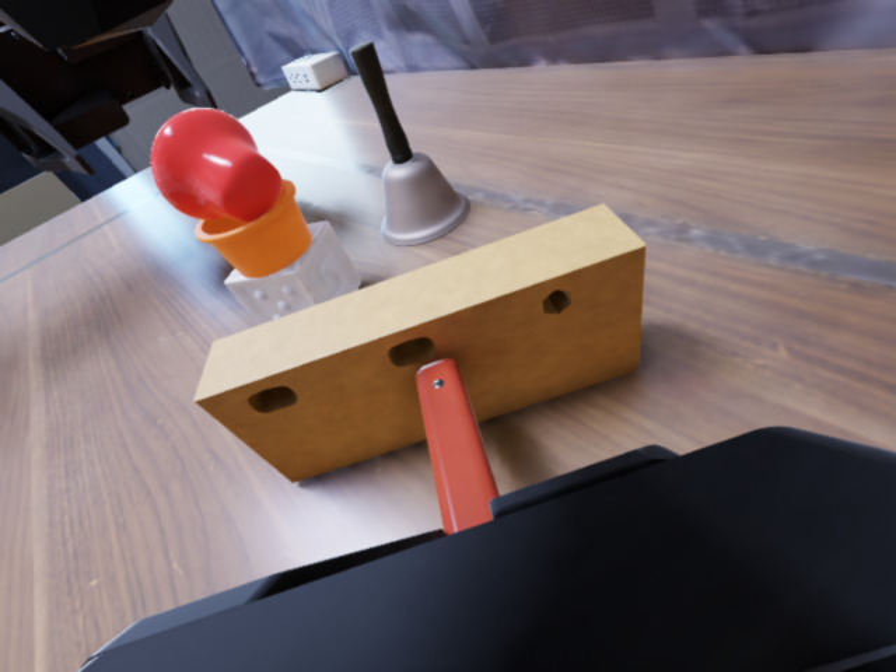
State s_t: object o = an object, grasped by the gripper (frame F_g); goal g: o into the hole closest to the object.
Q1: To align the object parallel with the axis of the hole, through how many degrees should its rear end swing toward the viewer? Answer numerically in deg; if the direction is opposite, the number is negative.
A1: -4
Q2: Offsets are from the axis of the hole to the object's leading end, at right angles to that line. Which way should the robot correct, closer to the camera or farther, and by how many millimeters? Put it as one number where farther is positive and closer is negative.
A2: -8.5 mm
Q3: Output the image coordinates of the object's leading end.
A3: [436, 367]
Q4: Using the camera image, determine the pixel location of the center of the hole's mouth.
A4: [412, 352]
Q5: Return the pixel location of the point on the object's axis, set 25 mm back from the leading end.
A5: [448, 416]
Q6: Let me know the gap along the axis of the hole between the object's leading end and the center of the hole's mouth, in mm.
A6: 2.6 mm
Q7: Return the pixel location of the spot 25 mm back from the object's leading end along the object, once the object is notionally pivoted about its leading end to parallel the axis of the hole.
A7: [448, 420]
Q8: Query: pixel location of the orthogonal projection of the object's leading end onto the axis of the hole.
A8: [412, 356]
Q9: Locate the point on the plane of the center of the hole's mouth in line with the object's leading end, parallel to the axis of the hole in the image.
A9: [435, 363]
